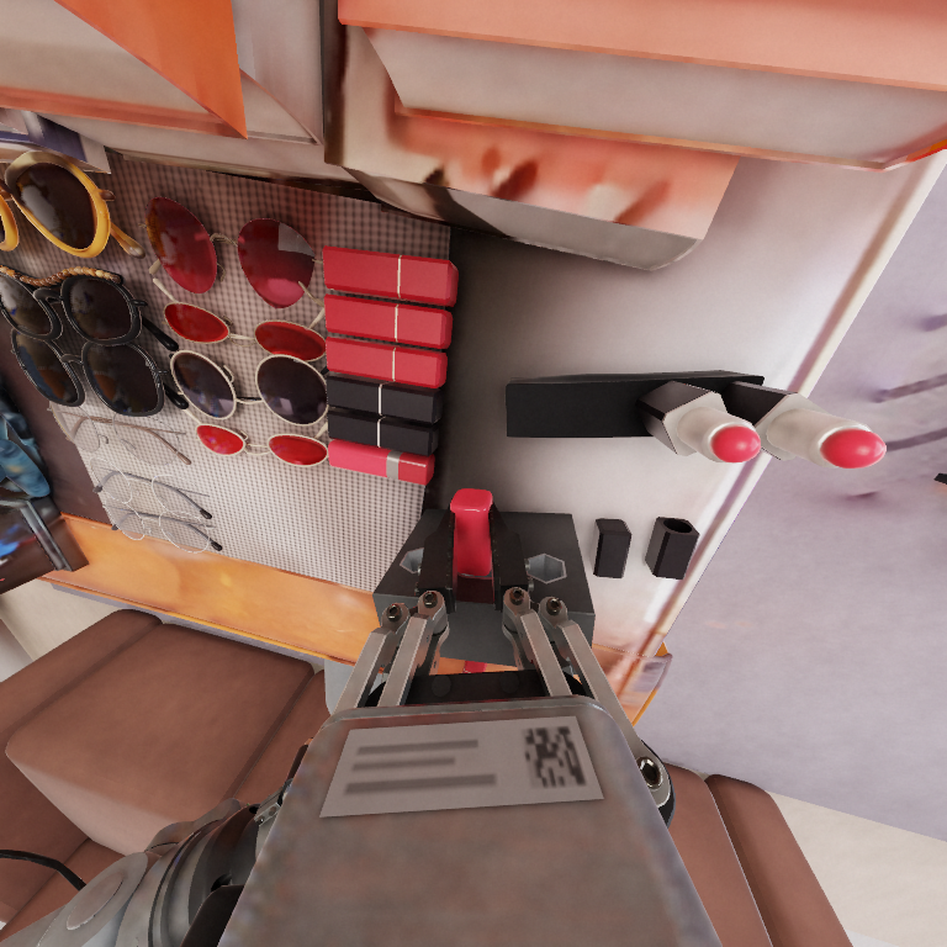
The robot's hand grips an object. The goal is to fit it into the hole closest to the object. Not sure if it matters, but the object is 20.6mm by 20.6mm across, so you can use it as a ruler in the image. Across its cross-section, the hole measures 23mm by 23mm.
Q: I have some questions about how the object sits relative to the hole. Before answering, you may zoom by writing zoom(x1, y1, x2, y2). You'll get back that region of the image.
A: zoom(420, 450, 560, 590)
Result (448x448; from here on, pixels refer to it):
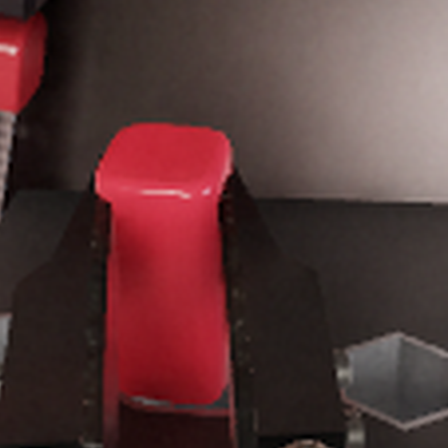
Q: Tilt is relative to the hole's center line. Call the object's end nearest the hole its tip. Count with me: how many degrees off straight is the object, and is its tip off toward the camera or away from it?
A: 4 degrees, away from the camera.
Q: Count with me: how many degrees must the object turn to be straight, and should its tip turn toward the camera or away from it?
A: 4 degrees, toward the camera.
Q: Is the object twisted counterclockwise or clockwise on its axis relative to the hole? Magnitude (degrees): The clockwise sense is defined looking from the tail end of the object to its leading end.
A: 4° clockwise
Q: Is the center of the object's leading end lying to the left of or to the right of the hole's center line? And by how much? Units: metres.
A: 0.0029 m left
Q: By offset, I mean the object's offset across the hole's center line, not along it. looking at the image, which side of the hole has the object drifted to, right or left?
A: left
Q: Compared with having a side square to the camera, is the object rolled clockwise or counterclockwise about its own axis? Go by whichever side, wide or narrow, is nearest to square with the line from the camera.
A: clockwise
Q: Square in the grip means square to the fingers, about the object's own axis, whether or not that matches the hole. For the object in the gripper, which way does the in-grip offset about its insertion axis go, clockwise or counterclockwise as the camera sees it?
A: clockwise
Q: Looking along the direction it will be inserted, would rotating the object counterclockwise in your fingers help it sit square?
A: Yes
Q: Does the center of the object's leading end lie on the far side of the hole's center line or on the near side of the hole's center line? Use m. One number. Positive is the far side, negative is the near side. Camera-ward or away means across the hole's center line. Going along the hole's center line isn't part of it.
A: 0.0000
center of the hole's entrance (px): [192, 364]
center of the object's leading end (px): [176, 360]
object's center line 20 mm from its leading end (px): [171, 276]
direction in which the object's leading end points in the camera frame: [0.05, 0.89, 0.46]
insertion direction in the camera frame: [0.07, 0.92, 0.39]
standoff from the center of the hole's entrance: 0.0011 m
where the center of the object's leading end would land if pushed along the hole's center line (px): [176, 365]
